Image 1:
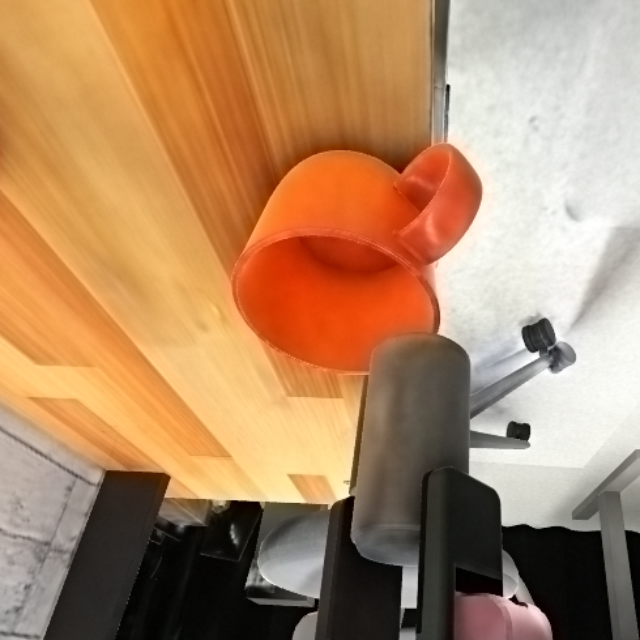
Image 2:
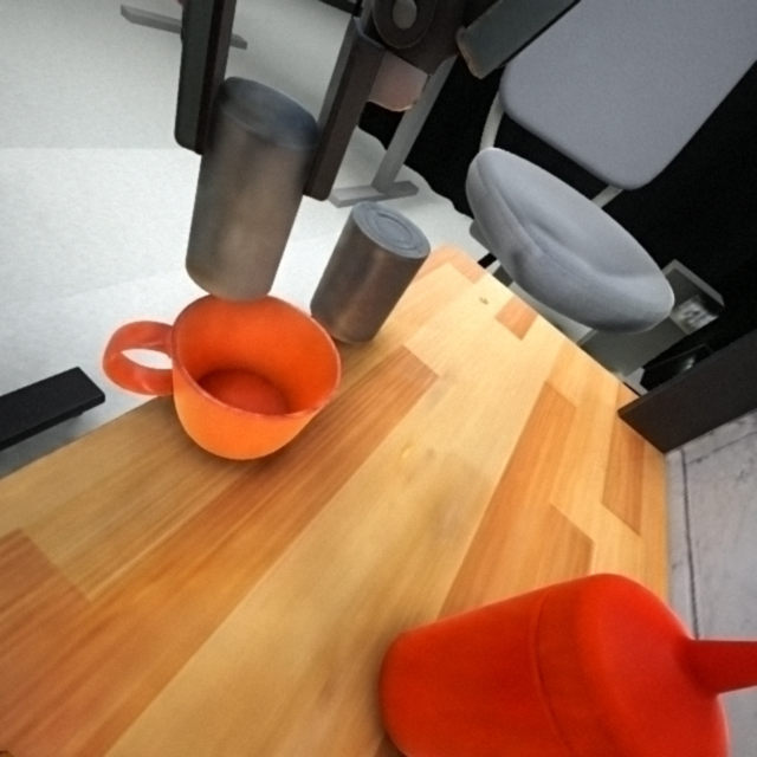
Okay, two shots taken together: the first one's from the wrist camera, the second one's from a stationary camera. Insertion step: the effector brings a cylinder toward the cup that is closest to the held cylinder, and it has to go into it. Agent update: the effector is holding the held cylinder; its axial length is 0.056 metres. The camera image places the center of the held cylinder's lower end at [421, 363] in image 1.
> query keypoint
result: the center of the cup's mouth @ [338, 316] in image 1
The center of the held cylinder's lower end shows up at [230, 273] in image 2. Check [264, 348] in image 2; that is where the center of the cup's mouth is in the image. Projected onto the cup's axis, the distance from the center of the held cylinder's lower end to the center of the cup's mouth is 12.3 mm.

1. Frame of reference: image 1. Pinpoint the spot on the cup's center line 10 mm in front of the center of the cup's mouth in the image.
[334, 344]
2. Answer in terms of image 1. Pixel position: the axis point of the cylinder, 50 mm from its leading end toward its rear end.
[409, 535]
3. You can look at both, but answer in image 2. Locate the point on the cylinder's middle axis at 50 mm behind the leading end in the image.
[268, 123]
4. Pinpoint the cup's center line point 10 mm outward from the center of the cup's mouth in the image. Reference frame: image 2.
[271, 328]
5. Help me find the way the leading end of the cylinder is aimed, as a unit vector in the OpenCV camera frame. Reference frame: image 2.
[-0.44, 0.60, 0.67]
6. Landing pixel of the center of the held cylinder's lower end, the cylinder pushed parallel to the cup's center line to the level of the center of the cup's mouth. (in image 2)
[223, 300]
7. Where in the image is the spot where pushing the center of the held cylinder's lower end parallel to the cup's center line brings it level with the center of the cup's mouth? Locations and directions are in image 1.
[423, 328]
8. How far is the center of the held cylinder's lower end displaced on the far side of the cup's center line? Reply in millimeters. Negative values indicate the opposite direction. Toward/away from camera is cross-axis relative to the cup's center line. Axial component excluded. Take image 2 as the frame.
17.1
